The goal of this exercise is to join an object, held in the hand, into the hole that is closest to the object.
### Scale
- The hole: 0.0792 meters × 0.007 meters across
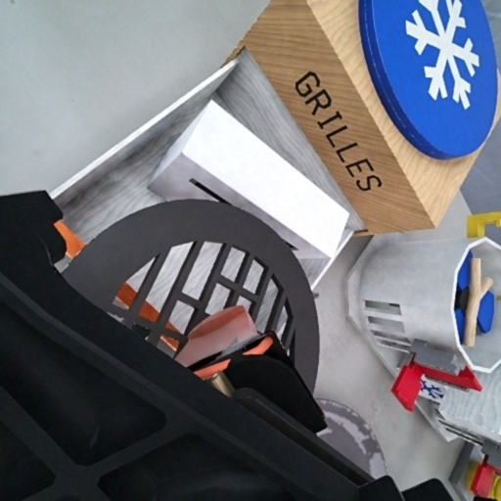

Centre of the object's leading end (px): x=262, y=223
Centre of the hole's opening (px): x=248, y=218
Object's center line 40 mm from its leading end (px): x=237, y=286
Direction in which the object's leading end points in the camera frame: [0.34, -0.87, 0.36]
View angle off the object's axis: 63 degrees
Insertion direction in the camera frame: [0.39, -0.88, 0.27]
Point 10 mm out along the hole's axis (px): x=241, y=231
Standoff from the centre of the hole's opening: 6.8 mm
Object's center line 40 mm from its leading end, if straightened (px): x=233, y=286
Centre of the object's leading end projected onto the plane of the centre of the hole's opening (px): x=266, y=213

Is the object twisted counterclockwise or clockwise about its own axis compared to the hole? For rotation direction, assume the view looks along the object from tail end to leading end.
Clockwise

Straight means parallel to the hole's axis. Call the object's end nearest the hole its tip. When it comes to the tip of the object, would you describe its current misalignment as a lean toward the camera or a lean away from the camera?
Away

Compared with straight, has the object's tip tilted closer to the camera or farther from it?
Farther from the camera.

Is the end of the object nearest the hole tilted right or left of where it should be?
left

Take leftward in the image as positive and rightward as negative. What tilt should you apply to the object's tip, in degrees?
-2°

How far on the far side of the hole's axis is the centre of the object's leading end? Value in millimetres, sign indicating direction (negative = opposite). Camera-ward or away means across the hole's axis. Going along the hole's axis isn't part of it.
-20.0

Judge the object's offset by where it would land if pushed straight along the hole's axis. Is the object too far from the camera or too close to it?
Too close to the camera, by 20.0 mm.

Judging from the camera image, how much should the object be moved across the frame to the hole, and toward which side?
9.1 mm toward the left
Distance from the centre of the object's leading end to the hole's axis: 22.0 mm
